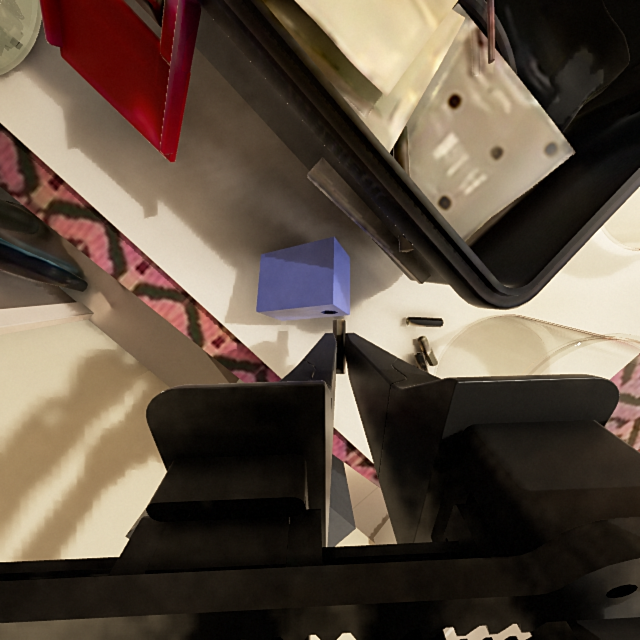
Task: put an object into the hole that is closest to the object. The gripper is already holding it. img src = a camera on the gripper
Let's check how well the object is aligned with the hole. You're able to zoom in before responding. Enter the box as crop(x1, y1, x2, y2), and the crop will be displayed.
crop(300, 290, 400, 390)
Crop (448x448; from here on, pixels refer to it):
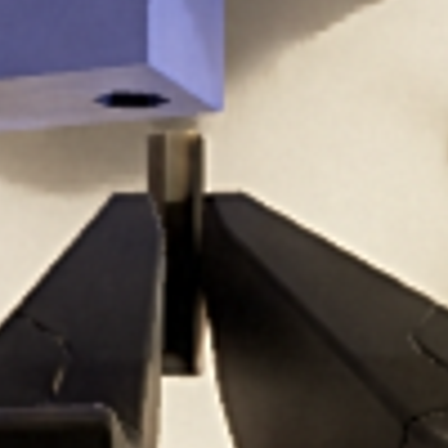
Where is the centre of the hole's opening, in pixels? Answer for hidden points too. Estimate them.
[131, 100]
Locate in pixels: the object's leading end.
[176, 133]
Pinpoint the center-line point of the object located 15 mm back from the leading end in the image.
[176, 271]
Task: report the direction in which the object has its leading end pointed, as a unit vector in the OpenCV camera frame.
[0.02, -0.98, 0.18]
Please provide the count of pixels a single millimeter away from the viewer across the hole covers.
2.3
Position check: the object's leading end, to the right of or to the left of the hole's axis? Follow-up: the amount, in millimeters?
4.9 mm right
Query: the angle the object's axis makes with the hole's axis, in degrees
2
